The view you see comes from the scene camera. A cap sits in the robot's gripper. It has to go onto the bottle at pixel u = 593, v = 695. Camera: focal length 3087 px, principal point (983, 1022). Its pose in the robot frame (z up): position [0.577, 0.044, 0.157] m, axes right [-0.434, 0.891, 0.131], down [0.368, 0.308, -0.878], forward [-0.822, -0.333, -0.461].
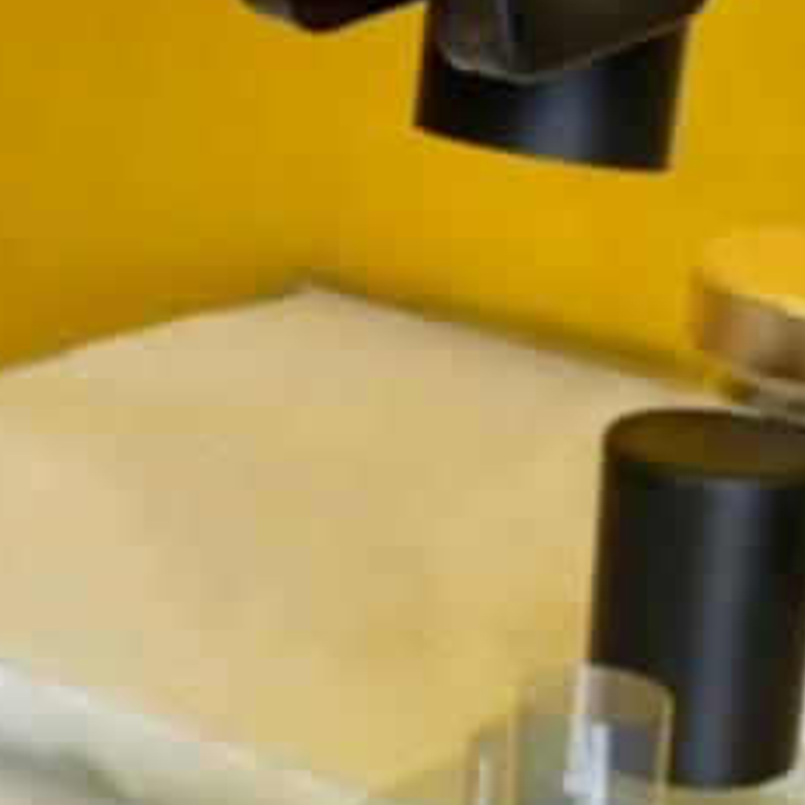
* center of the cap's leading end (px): (542, 146)
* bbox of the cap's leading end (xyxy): [413, 121, 669, 172]
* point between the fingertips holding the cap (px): (478, 17)
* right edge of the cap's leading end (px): (669, 169)
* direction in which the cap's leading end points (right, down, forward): [-0.18, 0.93, 0.33]
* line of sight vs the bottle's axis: 67.7 degrees
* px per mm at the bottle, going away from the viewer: 4.8
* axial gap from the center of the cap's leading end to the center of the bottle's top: 41.6 mm
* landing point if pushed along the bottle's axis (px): (508, 665)
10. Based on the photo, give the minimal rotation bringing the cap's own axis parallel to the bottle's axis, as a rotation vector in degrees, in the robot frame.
[-1, 8, 0]
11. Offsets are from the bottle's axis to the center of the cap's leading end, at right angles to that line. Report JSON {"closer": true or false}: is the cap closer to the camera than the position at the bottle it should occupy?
{"closer": false}
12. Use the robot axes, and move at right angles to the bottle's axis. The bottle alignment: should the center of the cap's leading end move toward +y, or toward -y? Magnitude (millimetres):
8.3 mm +y
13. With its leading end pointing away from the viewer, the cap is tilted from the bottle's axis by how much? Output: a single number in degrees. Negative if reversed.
-7.6
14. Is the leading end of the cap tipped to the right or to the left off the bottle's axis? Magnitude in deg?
3.5 degrees left
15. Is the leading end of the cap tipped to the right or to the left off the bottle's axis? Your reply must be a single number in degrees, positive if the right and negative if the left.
-3.5
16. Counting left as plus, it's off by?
6.9 mm
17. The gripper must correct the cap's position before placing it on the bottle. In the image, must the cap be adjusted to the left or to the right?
To the right
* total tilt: 8.4 degrees
